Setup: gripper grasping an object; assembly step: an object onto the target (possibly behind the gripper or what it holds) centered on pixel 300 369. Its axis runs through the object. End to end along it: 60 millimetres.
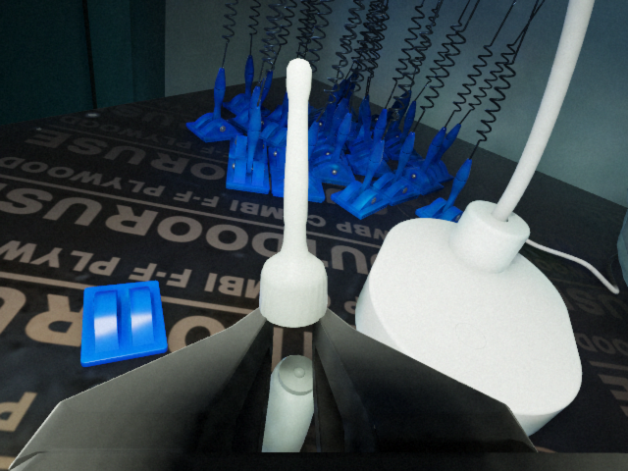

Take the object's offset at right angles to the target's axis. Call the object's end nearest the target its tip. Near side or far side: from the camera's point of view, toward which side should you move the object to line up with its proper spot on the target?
Far side
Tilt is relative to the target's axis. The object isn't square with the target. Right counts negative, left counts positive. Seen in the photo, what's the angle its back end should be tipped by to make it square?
-13.5°
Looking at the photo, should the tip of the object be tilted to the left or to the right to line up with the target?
To the left.
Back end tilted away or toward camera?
away
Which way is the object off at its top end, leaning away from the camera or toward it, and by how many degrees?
Away from the camera, 9.9°
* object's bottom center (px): (293, 306)
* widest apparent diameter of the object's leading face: 68 px
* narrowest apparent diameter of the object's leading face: 39 px
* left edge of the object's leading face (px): (260, 302)
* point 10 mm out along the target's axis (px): (307, 351)
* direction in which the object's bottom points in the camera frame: [-0.04, 0.91, 0.41]
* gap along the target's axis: 3.17 cm
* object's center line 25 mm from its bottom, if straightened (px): (315, 233)
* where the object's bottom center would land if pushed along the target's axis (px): (272, 373)
